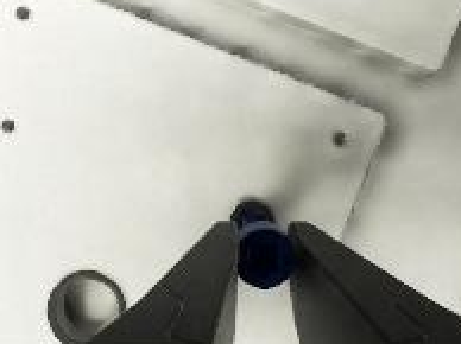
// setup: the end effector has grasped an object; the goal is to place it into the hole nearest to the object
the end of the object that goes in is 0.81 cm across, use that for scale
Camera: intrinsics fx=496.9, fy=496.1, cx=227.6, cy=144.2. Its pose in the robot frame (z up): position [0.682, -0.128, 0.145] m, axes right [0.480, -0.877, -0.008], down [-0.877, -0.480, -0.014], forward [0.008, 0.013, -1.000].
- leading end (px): (255, 227)
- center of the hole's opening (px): (252, 223)
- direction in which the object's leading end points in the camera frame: [-0.01, -0.06, 1.00]
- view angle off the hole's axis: 8.5 degrees
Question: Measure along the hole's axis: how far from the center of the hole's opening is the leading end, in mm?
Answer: Hard to tell when looking along the axis: probably 0 to 5 mm. A look from the side would settle it.
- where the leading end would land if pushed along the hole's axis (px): (255, 227)
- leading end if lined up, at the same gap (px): (252, 223)
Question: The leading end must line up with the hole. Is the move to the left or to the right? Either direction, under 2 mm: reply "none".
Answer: none
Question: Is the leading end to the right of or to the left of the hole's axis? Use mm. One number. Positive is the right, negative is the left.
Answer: +0.8
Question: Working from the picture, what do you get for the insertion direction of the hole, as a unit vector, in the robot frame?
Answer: [0.00, 0.00, -1.00]
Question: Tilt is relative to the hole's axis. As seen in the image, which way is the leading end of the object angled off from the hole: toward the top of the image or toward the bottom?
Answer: top
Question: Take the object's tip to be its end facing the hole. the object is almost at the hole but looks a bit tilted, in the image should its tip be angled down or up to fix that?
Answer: its tip should be angled down.
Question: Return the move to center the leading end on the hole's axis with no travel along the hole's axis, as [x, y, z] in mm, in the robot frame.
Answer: [0.4, 1.2, 0.0]
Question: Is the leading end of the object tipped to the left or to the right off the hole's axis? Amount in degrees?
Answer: left, 1.1 degrees
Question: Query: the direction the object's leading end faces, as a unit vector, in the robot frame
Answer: [0.06, 0.05, -1.00]
